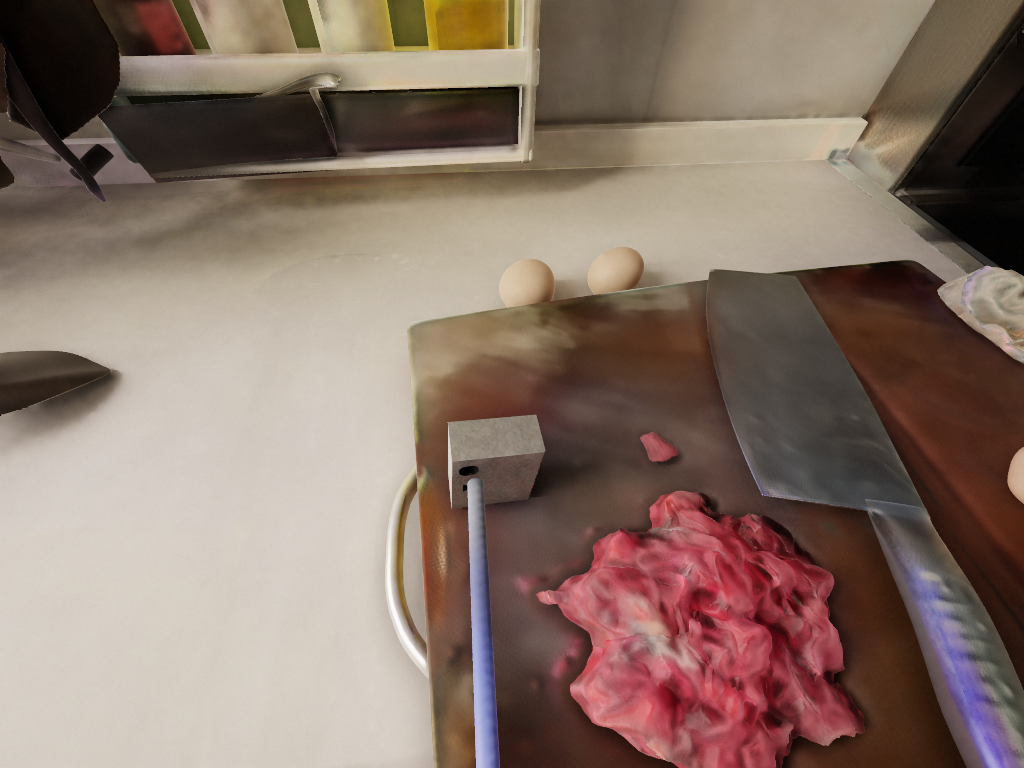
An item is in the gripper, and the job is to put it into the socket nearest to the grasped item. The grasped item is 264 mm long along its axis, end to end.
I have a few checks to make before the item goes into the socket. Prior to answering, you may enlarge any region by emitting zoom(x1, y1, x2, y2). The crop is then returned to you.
zoom(420, 440, 540, 560)
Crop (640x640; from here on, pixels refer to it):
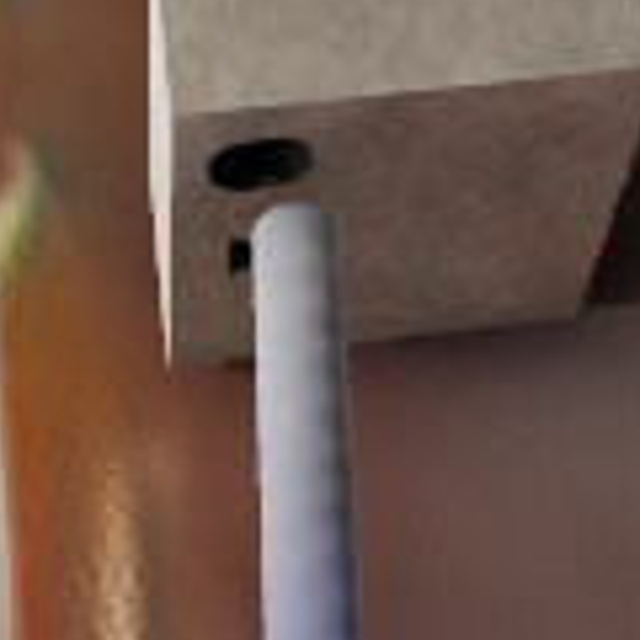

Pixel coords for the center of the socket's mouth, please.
(260, 164)

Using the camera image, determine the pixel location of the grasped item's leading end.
(295, 220)

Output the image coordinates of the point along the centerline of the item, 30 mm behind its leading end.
(311, 579)

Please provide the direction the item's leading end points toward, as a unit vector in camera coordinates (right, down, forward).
[-0.10, -0.69, 0.71]

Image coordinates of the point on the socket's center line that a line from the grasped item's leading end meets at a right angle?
(269, 233)

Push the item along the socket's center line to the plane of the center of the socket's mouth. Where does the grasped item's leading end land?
(286, 151)

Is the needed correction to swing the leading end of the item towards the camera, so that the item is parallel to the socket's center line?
yes

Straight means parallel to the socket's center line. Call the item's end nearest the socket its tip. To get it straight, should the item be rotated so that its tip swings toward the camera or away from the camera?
Toward the camera

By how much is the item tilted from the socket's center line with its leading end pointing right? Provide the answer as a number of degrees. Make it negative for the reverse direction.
5

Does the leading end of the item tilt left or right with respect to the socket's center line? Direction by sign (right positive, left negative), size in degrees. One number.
5

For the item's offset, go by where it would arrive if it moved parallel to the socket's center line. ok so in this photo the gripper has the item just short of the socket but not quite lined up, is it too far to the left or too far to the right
too far to the right

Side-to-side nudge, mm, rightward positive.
-2.3 mm

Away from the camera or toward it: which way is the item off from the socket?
toward

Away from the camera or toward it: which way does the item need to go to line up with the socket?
away
